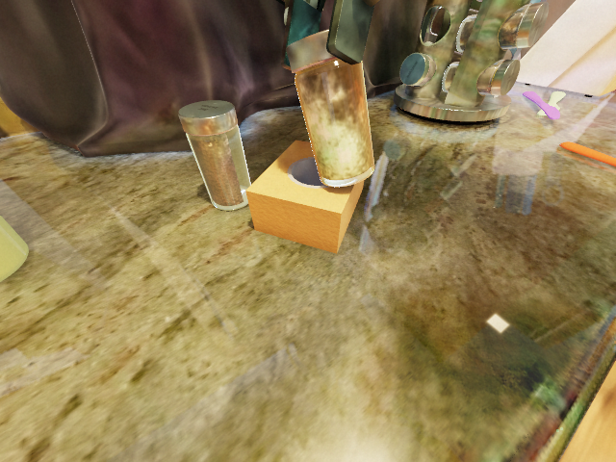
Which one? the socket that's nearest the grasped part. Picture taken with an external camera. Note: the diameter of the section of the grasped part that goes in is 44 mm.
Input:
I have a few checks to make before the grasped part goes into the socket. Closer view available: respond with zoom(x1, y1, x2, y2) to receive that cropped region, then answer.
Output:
zoom(200, 0, 510, 310)
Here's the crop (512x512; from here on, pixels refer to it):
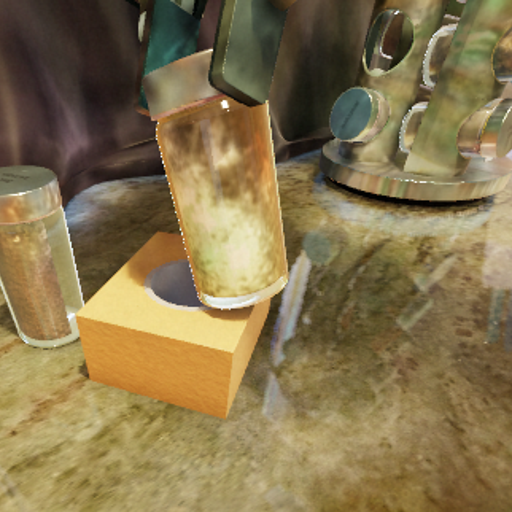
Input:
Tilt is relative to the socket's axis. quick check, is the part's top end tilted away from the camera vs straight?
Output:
yes
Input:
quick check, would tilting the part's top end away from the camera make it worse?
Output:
yes
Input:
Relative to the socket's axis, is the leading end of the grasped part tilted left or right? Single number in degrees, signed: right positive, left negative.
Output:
16
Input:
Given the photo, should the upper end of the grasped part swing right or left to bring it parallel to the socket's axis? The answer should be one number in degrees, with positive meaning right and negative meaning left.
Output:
16
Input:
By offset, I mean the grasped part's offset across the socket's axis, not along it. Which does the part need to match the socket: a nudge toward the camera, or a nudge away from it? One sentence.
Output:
It needs a nudge away from the camera.
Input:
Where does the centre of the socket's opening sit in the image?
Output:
(193, 282)
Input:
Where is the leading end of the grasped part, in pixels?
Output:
(242, 289)
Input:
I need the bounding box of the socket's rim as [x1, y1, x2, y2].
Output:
[150, 261, 236, 306]
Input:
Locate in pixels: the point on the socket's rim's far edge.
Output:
(196, 261)
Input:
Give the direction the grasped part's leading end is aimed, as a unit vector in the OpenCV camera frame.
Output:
[0.27, 0.80, 0.54]
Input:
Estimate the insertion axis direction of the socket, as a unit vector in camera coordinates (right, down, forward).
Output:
[0.01, 0.71, 0.70]
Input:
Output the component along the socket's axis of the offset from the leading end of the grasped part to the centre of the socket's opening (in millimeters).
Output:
6.4 mm
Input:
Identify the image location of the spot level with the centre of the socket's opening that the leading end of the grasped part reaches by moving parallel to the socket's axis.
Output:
(241, 301)
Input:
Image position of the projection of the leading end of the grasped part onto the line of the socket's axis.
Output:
(193, 271)
